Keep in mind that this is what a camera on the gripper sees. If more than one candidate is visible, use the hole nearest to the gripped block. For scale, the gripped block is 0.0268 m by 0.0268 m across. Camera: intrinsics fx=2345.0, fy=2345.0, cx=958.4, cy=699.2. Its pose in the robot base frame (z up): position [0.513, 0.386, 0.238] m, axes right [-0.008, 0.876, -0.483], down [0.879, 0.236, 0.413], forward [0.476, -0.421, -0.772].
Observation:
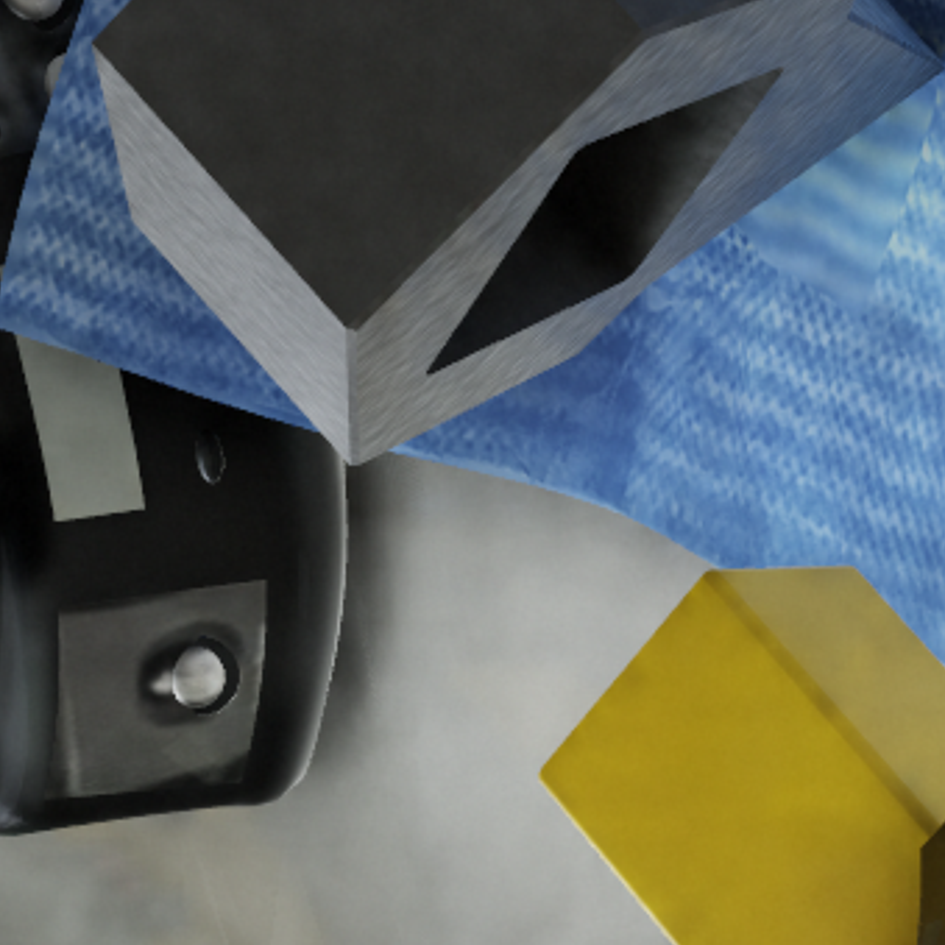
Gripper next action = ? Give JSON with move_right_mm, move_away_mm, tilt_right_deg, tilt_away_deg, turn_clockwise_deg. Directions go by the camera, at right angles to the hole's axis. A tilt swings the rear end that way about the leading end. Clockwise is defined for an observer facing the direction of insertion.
{"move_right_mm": 21.4, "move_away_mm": 0.7, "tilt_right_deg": 0, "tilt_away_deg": 14, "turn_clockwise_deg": -19}

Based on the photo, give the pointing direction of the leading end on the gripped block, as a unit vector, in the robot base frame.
[-0.51, -0.84, -0.18]

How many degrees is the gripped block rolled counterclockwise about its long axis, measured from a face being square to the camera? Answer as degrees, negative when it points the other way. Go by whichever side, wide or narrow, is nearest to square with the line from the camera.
+26

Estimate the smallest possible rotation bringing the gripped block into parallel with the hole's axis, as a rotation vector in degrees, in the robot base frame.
[-8, 7, -9]

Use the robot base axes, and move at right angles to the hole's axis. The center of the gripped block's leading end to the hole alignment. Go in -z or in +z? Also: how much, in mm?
15 mm -z

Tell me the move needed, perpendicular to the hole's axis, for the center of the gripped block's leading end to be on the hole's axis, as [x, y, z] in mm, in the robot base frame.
[-12.0, 10.1, -14.5]

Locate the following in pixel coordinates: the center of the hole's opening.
(606, 219)

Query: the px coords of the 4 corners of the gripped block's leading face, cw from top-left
(705, 563), (853, 559), (688, 750), (528, 776)

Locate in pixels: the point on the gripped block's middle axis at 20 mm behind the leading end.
(832, 822)

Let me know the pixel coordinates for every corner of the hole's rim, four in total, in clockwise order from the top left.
(578, 147), (789, 63), (630, 278), (421, 378)

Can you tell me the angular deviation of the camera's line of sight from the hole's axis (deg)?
75

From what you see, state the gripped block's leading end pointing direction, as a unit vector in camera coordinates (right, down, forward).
[-0.64, -0.72, 0.26]

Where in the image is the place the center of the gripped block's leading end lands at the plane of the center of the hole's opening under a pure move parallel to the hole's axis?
(433, 369)

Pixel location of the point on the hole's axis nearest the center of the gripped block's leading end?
(868, 512)
